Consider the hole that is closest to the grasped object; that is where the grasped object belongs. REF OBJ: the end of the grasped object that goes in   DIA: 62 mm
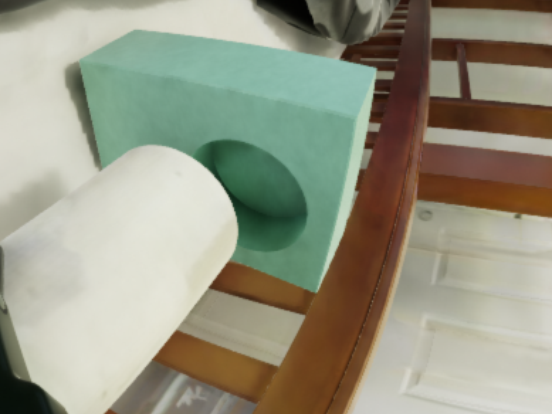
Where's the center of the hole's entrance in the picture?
x=243, y=199
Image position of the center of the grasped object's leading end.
x=170, y=213
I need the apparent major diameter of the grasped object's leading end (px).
149
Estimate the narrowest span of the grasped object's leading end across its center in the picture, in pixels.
102
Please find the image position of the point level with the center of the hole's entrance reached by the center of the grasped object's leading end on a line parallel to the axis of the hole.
x=207, y=172
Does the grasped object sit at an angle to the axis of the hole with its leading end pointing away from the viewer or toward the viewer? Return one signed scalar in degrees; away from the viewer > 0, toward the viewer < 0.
7
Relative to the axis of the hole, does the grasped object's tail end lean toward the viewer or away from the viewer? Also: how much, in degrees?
7° toward
